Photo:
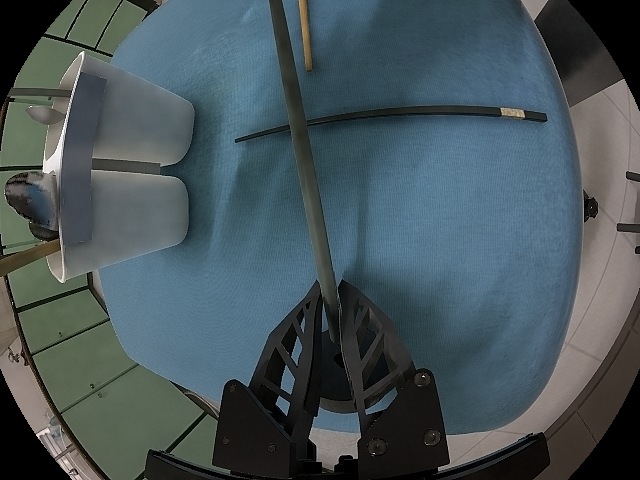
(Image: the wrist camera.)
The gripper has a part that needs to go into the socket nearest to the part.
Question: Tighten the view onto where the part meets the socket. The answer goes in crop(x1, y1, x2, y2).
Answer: crop(290, 300, 390, 400)
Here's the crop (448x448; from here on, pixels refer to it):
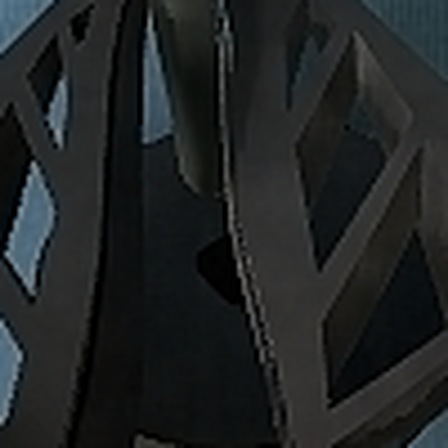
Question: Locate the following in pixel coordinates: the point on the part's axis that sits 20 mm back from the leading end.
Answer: (193, 62)
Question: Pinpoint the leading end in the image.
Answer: (215, 180)
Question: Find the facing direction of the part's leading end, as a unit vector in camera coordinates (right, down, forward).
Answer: [0.17, 0.92, 0.35]
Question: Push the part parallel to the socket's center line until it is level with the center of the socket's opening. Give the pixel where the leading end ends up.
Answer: (225, 244)
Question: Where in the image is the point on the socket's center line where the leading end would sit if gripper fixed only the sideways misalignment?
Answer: (237, 199)
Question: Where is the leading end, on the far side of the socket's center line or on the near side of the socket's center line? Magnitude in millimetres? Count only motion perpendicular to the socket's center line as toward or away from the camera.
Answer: far side, 3.8 mm
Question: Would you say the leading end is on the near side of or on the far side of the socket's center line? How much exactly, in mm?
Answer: far side, 3.8 mm
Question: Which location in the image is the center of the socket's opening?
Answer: (246, 262)
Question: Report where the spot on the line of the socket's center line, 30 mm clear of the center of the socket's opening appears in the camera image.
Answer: (223, 108)
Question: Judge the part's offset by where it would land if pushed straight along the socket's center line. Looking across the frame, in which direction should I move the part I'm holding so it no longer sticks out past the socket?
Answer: To the right.
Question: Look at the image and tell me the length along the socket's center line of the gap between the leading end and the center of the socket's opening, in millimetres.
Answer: 13.6 mm
